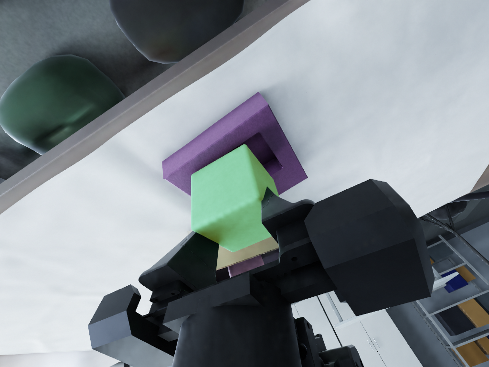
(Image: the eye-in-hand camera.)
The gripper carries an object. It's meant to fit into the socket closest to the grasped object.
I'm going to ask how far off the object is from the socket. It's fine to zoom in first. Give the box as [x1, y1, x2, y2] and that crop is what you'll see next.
[120, 100, 340, 320]
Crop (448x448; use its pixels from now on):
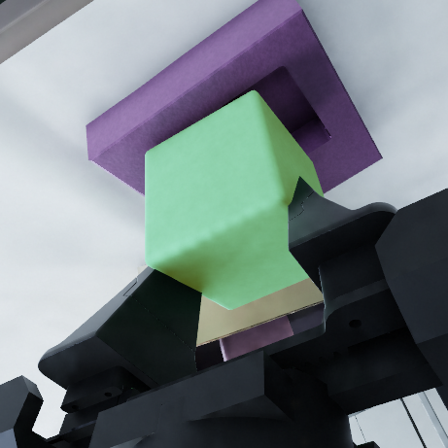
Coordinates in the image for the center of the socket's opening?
(258, 139)
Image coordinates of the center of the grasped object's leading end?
(232, 156)
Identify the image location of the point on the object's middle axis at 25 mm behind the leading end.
(240, 196)
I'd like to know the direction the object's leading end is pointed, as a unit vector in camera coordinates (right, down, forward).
[-0.16, -0.74, 0.66]
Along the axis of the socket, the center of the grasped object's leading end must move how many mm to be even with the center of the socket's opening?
8 mm
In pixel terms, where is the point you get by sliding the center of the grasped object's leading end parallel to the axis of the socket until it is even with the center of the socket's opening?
(228, 146)
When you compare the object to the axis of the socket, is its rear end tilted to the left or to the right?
Left
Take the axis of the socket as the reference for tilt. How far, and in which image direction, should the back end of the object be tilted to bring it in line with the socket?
8.0° to the right
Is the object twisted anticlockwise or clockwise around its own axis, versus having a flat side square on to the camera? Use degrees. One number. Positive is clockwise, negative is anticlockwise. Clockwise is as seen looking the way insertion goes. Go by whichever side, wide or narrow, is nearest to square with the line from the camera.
-25.6
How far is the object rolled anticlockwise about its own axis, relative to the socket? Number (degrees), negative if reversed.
0.6
